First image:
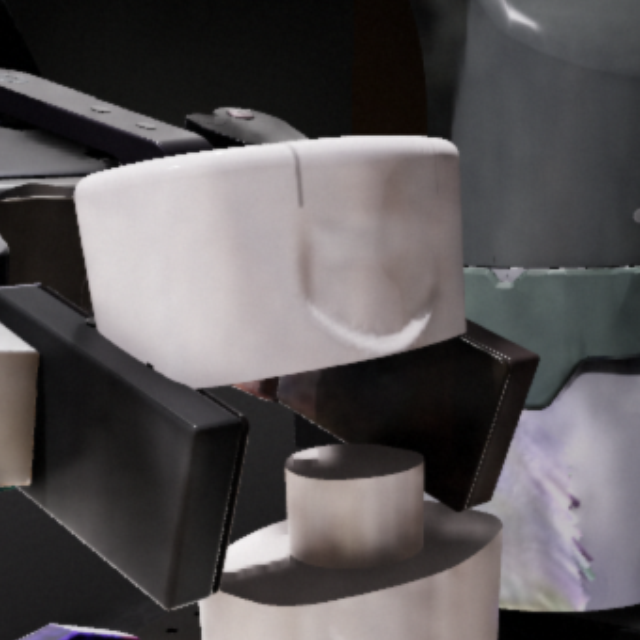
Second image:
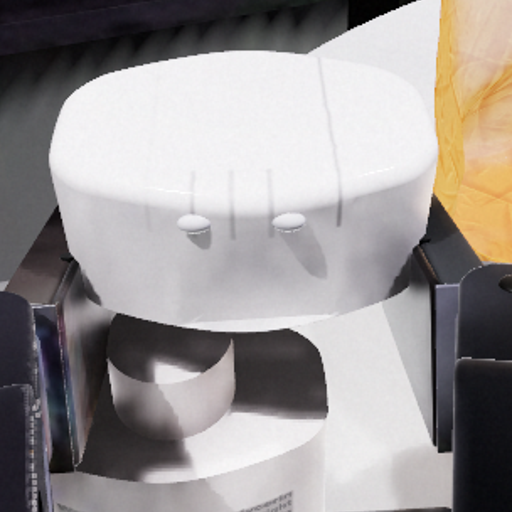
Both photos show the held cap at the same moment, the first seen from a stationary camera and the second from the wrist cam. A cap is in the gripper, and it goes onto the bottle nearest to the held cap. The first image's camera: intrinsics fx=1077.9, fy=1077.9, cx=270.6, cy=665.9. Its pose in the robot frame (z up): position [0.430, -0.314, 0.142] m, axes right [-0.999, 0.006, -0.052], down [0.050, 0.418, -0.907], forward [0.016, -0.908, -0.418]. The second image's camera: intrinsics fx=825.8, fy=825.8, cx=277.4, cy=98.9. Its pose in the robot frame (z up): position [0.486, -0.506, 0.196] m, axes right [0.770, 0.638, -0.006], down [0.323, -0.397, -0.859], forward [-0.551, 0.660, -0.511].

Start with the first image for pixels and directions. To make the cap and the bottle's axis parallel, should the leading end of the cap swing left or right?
left
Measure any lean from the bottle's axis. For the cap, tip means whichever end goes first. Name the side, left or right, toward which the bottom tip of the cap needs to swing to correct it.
left
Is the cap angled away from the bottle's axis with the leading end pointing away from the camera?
no
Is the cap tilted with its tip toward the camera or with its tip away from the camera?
It's tilted 3° with its tip toward the camera.
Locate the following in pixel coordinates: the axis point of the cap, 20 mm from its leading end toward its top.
(275, 169)
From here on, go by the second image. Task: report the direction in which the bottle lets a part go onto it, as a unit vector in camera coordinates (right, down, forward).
[0.01, 0.86, 0.51]
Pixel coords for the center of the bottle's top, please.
(168, 332)
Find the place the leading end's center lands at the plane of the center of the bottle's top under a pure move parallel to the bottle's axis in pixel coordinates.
(250, 319)
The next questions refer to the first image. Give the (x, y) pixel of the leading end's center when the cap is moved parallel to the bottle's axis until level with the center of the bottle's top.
(299, 481)
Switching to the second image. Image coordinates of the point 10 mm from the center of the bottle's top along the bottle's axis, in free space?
(163, 280)
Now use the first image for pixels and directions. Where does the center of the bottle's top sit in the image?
(354, 459)
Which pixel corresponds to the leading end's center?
(294, 357)
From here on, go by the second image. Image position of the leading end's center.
(248, 240)
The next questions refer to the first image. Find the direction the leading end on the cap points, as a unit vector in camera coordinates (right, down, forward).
[0.11, 0.93, 0.36]
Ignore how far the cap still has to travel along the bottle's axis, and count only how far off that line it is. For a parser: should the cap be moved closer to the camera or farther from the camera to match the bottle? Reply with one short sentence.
It should be moved farther from the camera.
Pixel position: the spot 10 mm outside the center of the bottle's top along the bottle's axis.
(352, 381)
